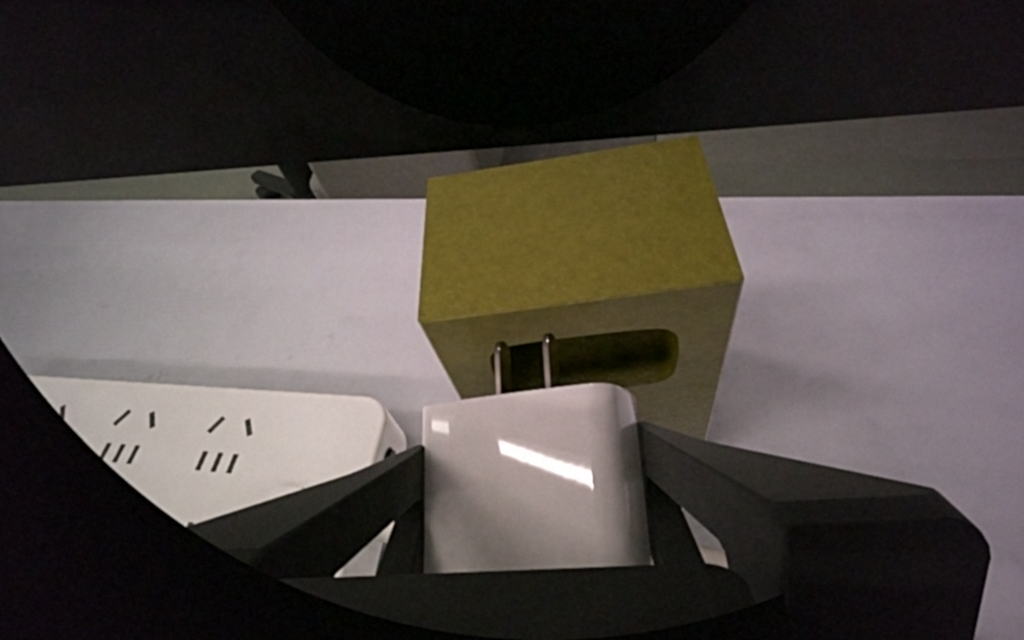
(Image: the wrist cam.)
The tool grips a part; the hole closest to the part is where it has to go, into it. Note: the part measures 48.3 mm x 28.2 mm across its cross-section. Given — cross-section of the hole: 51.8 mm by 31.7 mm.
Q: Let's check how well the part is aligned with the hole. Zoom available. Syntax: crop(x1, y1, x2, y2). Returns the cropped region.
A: crop(220, 60, 800, 640)
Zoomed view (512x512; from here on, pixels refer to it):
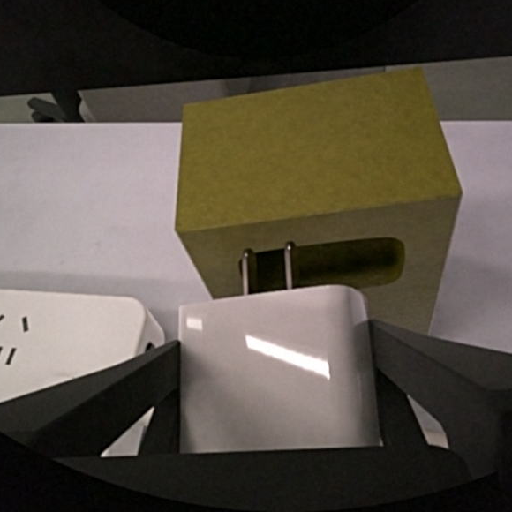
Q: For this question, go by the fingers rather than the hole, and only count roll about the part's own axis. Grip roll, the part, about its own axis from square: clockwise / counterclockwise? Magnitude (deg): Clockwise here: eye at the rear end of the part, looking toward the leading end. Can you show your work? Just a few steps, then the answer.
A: Across its leading end, its midline runs from x=246, y=249 to x=293, y=241
Square in the fingers, that would run from x=244, y=246 to x=295, y=243
So it's rolled about 21° counterclockwise
So: counterclockwise, 21 degrees
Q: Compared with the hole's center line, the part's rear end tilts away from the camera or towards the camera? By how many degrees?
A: away, 17 degrees
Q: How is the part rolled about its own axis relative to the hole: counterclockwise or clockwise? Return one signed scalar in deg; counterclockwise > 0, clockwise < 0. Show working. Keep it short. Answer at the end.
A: Across its leading end, its midline runs from x=246, y=249 to x=293, y=241
Matched to the hole, that would run from x=244, y=247 to x=294, y=243
So it's rolled about 16° counterclockwise
So: 16
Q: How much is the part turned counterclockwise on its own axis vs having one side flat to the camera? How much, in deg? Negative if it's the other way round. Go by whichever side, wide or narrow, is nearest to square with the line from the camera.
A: 23
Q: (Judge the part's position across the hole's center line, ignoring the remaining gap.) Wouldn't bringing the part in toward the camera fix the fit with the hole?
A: No
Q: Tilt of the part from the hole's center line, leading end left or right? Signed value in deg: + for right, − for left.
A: 1
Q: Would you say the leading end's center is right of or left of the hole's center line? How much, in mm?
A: left, 14.8 mm
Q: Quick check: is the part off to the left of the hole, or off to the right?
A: It's off to the left.
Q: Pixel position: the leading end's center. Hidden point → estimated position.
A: x=269, y=245
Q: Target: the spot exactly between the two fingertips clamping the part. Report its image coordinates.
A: x=275, y=351
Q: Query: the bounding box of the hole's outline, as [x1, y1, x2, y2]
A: [238, 237, 404, 297]
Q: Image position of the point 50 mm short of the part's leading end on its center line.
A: x=279, y=439
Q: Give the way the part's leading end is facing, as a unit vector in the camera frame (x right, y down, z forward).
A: [-0.04, -0.95, 0.31]
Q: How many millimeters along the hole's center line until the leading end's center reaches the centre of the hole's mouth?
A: 4.8 mm
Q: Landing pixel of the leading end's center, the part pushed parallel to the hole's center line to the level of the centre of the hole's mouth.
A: x=268, y=231
